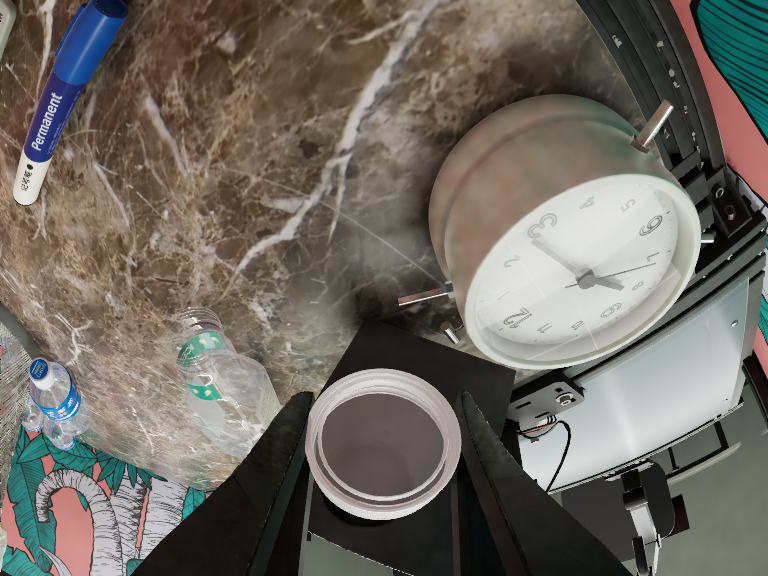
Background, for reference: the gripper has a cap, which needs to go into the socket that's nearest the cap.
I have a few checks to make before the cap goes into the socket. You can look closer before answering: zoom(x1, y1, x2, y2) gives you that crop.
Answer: zoom(250, 306, 520, 576)
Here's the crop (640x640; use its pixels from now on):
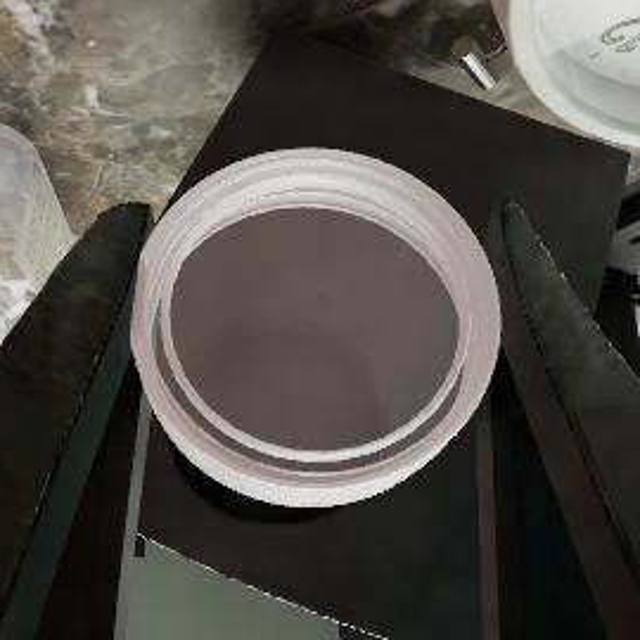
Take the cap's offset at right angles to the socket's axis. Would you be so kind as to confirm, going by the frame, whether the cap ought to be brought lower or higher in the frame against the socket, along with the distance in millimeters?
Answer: Higher, 4.3 mm
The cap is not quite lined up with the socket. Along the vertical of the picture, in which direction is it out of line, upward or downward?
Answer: Downward
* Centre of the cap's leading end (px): (308, 345)
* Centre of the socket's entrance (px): (276, 417)
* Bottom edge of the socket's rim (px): (274, 524)
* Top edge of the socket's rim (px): (278, 315)
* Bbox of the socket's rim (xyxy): [163, 315, 388, 524]
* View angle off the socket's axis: 13°
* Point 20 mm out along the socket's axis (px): (277, 392)
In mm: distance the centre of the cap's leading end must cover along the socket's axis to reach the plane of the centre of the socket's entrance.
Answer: Unclear when looking along the axis: probably 59 to 76 mm. A side view would help.
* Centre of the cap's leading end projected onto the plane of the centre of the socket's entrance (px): (293, 438)
